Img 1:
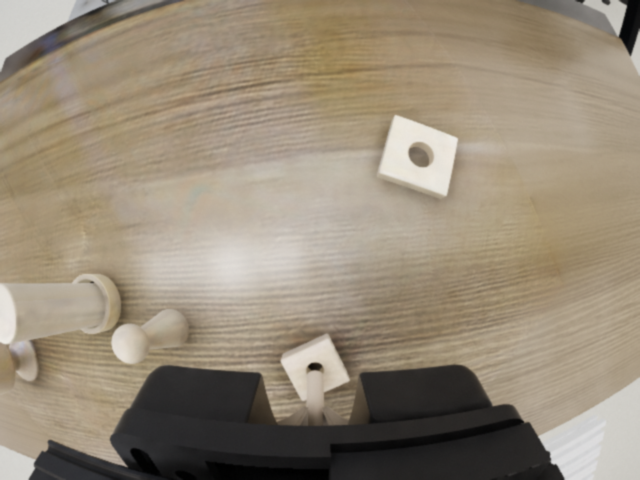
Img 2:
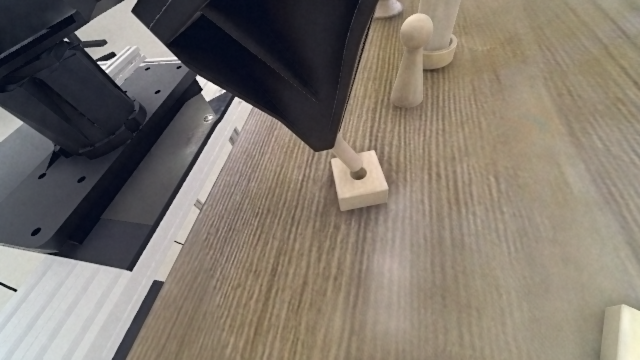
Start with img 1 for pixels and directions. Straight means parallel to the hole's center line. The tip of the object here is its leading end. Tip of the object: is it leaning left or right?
Right.
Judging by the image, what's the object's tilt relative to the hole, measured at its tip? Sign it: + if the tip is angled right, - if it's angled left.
2°
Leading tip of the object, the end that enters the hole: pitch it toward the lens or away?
Away
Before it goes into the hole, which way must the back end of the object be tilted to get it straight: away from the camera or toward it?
The back end must be tilted 33° toward the camera.
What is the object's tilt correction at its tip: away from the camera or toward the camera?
The tip needs 33° away from the camera.
